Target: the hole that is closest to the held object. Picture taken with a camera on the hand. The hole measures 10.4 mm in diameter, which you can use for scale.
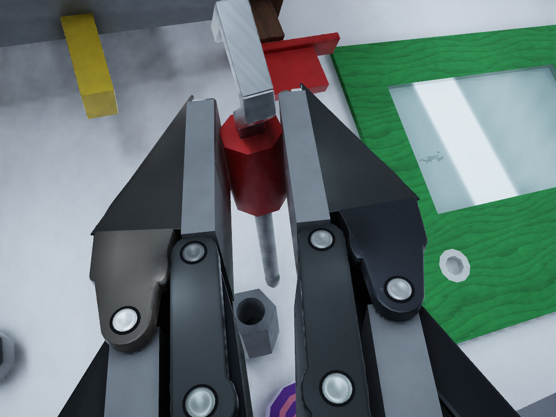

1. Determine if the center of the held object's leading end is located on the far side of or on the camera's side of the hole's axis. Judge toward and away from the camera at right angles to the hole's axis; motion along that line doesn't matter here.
Far side
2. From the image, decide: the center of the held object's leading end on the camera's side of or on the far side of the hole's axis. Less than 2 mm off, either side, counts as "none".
Far side
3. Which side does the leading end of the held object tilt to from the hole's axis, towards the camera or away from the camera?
Towards
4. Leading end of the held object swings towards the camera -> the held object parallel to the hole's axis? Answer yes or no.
No
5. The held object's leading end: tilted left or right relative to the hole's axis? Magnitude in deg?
0°
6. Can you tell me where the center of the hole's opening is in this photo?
(250,311)
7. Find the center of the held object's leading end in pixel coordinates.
(273,285)
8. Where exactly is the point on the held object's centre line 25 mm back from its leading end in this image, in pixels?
(267,246)
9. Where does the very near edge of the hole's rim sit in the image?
(252,324)
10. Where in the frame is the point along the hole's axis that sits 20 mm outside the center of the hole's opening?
(244,288)
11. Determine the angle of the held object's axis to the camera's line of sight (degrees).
29
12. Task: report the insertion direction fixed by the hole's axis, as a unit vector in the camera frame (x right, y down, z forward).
[0.05, 0.55, 0.83]
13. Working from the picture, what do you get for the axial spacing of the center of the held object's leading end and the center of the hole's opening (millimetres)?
11
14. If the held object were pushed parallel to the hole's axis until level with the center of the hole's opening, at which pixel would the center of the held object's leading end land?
(275,297)
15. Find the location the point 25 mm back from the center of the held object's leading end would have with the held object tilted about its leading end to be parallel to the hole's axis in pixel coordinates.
(269,250)
